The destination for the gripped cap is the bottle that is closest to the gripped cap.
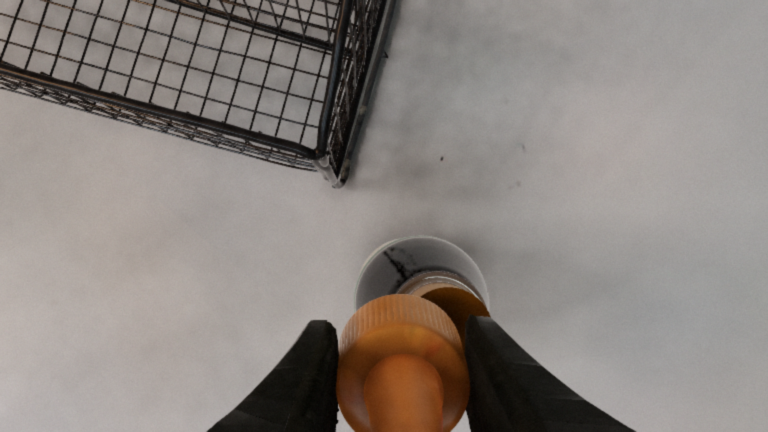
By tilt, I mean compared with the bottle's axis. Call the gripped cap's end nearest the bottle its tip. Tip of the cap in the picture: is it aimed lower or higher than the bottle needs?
higher
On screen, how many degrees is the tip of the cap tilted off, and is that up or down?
11°, up
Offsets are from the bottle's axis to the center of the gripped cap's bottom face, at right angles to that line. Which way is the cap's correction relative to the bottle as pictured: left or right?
Right
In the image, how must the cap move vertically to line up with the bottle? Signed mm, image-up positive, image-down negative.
+3.2 mm
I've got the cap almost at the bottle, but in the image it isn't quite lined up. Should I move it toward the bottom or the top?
top
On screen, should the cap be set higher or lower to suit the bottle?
higher
